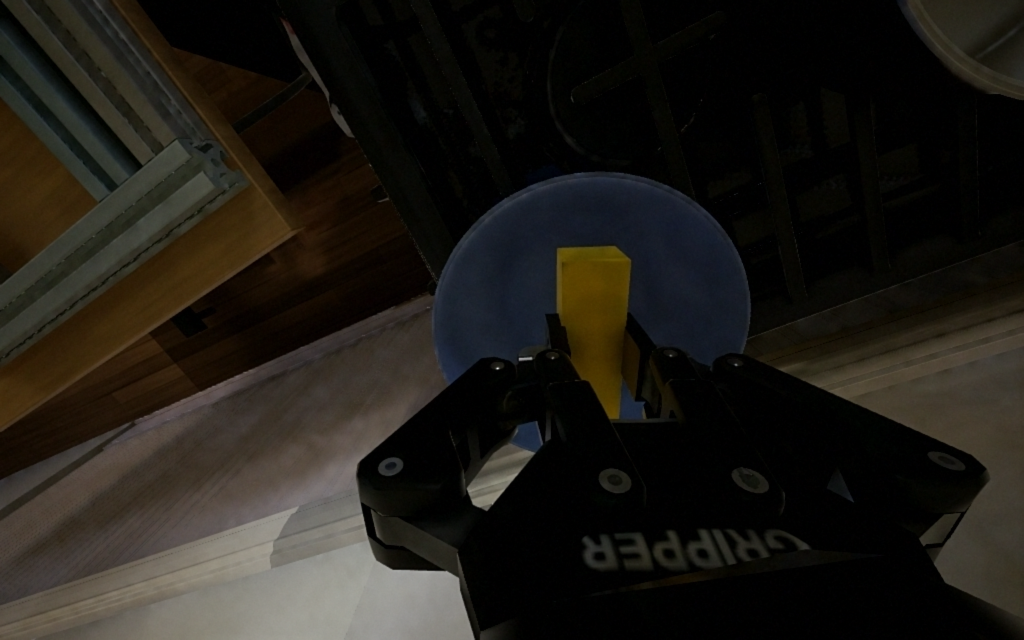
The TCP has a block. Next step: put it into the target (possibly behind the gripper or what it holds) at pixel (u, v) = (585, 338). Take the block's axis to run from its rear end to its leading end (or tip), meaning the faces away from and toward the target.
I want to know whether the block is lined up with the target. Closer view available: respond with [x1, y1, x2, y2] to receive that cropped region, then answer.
[240, 10, 790, 560]
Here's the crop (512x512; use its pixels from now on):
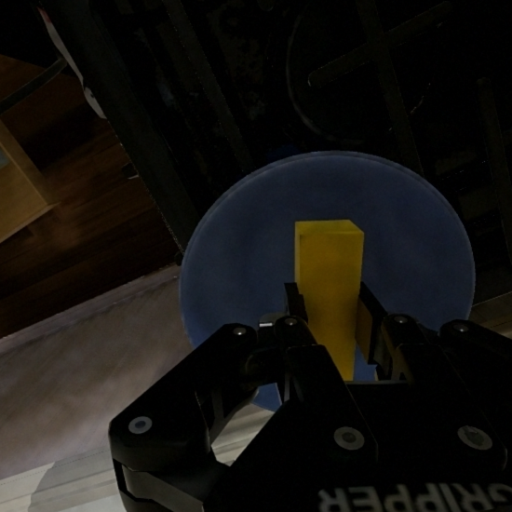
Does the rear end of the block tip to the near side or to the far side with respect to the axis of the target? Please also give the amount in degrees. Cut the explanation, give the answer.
1 degree to the near side
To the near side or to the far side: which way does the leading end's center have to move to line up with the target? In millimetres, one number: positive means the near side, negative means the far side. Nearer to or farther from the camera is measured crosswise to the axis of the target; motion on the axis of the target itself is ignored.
-15
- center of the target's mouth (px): (322, 306)
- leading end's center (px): (319, 298)
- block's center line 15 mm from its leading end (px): (324, 310)
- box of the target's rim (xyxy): [182, 156, 470, 415]
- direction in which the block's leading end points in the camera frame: [0.04, -0.37, 0.93]
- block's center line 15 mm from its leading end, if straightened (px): (323, 311)
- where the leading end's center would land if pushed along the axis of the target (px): (315, 283)
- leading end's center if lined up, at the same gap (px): (326, 322)
